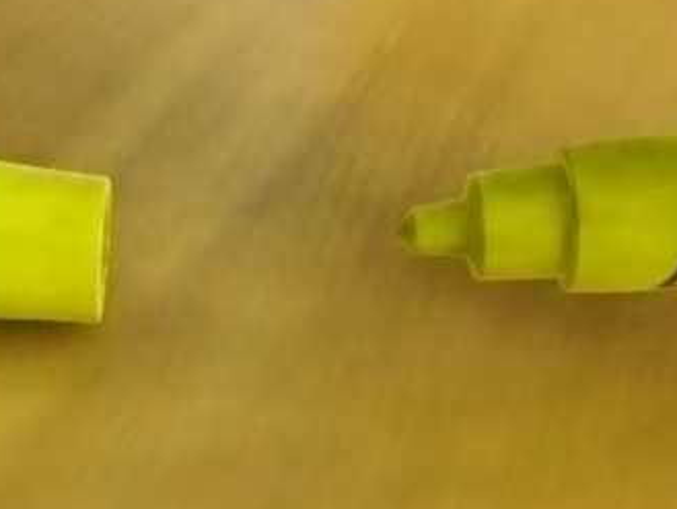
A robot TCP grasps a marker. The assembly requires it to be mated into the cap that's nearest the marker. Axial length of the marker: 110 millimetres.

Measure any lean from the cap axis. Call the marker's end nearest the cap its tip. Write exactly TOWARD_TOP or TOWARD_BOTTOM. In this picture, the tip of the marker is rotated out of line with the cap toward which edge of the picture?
TOWARD_BOTTOM

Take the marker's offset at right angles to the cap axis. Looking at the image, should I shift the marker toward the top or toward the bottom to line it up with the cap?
Shift it toward the bottom of the image.
